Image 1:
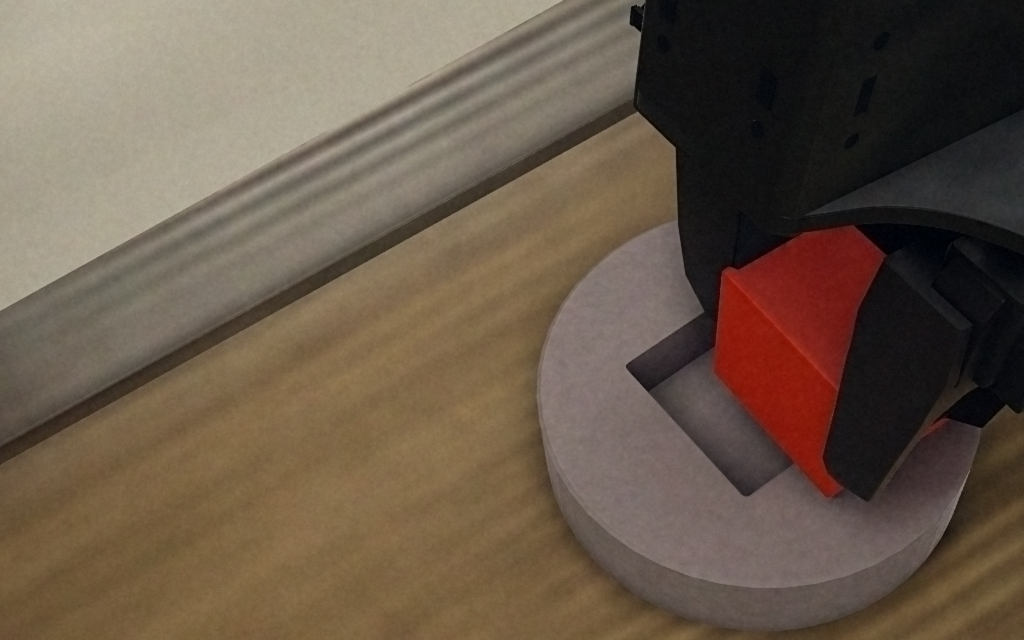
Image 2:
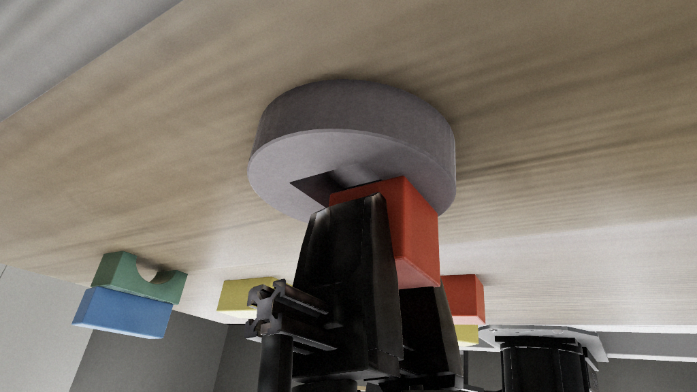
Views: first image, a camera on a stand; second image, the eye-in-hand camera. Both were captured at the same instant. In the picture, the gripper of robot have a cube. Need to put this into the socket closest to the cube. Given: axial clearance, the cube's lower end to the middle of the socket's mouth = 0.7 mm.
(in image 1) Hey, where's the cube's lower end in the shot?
(836, 390)
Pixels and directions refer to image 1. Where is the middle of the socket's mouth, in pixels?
(755, 379)
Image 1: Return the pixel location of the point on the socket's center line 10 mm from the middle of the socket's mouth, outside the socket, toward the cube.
(757, 347)
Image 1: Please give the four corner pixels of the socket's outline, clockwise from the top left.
(623, 365), (763, 271), (891, 393), (745, 498)
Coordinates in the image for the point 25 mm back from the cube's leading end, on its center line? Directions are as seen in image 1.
(857, 300)
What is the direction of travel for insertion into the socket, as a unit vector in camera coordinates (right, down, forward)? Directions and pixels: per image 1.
[0.10, 0.55, 0.83]
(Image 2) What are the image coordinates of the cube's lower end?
(385, 203)
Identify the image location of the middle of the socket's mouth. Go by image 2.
(349, 193)
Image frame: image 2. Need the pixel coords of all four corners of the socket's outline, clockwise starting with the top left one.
(288, 182), (362, 161), (409, 204), (340, 217)
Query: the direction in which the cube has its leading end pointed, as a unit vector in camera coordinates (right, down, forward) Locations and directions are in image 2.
[0.07, -0.87, 0.49]
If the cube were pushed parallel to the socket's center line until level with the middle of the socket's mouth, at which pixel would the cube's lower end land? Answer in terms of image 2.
(385, 201)
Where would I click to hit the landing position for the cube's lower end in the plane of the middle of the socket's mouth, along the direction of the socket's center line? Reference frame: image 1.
(836, 392)
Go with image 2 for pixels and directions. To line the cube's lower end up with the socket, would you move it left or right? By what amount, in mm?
left, 13 mm
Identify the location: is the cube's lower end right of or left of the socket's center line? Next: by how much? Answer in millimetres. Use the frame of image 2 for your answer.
right, 13 mm
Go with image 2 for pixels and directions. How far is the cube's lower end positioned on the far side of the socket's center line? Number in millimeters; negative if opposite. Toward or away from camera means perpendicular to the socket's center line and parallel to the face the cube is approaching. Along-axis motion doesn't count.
+3
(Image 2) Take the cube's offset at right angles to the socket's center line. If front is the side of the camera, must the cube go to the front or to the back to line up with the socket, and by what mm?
To the front, 3 mm.
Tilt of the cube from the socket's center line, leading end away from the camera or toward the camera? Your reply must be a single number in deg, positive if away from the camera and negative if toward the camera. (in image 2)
+2
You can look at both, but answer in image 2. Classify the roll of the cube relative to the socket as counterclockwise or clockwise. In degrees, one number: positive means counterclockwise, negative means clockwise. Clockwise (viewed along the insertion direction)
-2
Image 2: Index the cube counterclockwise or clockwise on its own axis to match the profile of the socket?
counterclockwise
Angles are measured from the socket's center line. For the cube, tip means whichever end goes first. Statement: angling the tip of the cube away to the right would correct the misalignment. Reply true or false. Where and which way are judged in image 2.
true
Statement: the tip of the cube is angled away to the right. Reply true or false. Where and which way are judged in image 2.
false
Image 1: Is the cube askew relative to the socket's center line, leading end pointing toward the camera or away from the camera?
toward
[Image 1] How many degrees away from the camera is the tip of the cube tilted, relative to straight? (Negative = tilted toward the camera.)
-2°
